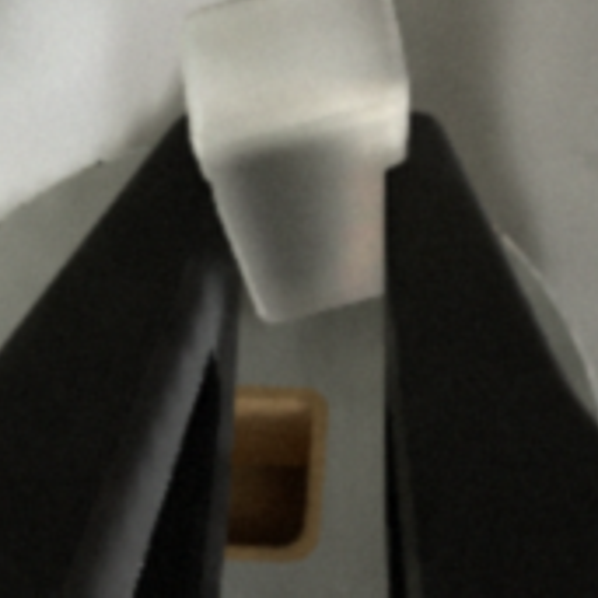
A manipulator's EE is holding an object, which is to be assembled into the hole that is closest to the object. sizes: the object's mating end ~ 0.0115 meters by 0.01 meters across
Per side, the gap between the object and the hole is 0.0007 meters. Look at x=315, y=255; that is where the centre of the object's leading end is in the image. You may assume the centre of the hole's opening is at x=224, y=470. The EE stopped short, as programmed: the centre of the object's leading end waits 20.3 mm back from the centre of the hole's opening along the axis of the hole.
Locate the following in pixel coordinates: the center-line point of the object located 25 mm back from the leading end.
x=285, y=66
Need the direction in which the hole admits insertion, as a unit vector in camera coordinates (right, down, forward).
[0.05, 0.57, 0.82]
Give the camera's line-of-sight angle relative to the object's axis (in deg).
25 degrees
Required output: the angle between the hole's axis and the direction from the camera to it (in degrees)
19 degrees
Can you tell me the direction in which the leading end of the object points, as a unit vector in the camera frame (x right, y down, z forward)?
[0.06, 0.57, 0.82]
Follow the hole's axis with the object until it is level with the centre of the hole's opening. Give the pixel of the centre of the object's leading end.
x=331, y=364
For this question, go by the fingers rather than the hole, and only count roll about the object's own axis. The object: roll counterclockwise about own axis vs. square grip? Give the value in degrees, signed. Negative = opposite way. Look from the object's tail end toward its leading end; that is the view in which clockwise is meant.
11
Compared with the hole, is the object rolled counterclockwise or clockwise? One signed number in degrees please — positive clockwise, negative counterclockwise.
-13
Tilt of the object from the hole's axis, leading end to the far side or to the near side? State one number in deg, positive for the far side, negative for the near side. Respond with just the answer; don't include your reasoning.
0
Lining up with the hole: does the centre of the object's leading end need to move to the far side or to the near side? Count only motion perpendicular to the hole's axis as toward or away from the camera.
Near side
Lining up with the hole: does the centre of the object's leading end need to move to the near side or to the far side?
Near side
